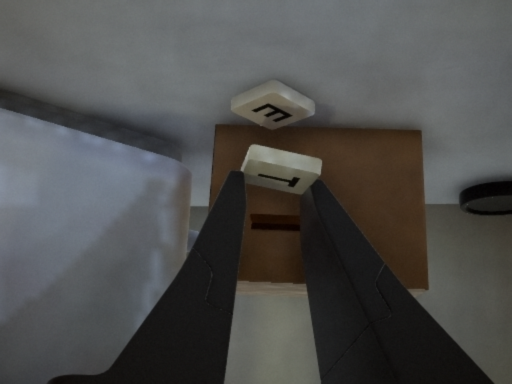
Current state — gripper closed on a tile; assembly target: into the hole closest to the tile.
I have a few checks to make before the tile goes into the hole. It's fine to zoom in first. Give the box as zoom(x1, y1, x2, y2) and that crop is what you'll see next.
zoom(230, 140, 370, 280)
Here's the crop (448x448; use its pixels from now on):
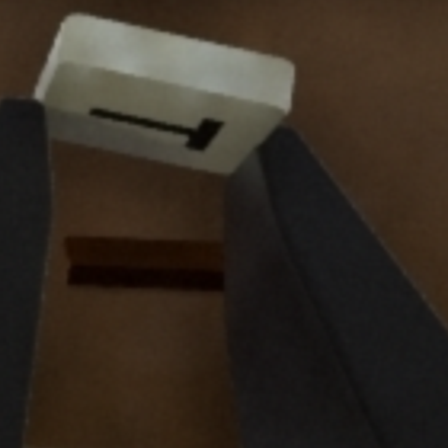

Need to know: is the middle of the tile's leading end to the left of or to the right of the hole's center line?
Left

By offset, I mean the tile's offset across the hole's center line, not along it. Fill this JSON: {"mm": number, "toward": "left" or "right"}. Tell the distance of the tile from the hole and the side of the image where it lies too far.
{"mm": 1.9, "toward": "left"}

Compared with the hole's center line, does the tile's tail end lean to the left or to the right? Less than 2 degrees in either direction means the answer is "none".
Right

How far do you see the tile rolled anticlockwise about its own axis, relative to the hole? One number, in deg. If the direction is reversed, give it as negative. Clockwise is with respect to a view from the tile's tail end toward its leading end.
-6

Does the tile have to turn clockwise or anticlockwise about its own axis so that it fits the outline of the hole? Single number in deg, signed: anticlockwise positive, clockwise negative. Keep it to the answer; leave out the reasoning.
6

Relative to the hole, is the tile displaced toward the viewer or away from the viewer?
Away from the viewer

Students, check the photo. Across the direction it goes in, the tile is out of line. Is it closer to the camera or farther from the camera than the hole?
Farther

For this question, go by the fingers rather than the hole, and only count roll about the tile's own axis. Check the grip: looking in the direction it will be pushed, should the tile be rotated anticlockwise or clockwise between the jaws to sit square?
It should be rotated anticlockwise between the jaws.

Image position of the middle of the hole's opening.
(158, 263)

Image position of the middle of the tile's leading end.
(134, 134)

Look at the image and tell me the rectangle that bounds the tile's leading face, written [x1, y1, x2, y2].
[25, 88, 241, 179]

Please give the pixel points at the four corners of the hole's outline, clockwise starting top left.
(62, 235), (256, 242), (255, 292), (59, 285)

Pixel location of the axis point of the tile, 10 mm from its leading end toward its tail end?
(157, 97)

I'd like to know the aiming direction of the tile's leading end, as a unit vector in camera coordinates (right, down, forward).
[-0.16, 0.29, 0.94]

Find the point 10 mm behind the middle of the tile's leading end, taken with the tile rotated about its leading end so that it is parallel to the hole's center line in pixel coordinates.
(132, 94)

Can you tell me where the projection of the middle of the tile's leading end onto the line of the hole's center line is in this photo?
(157, 191)

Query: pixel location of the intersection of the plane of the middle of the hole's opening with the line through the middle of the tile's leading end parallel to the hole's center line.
(138, 213)
